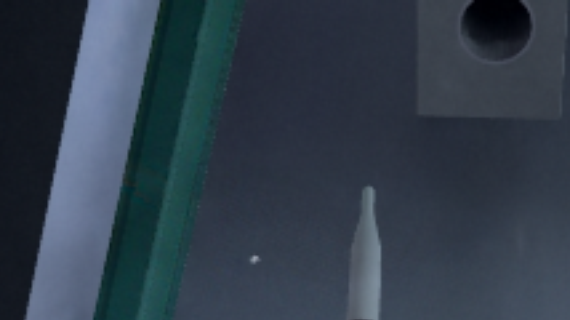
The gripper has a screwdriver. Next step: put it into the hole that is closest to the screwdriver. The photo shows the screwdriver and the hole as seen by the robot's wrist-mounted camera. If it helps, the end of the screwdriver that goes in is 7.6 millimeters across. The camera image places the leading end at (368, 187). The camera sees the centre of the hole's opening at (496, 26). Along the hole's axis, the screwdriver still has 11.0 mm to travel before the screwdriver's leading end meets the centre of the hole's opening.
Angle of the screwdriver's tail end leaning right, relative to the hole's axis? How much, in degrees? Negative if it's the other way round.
5

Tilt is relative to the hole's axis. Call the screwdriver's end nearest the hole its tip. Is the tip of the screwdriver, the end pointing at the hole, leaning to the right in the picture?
No

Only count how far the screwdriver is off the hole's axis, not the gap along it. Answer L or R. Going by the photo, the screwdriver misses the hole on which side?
L

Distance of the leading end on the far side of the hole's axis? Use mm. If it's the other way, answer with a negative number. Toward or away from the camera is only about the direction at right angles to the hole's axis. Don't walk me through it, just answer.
17.9

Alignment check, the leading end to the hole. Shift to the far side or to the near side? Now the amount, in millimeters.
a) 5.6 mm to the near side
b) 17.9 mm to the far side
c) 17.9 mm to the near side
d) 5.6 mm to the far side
c

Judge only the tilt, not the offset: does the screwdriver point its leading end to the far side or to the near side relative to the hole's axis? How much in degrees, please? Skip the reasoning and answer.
1° to the near side

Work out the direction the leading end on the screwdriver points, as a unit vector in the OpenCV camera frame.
[0.03, -0.62, 0.78]

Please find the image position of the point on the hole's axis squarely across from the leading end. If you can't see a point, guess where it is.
(492, 63)

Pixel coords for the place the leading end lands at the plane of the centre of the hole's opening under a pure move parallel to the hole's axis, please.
(377, 147)
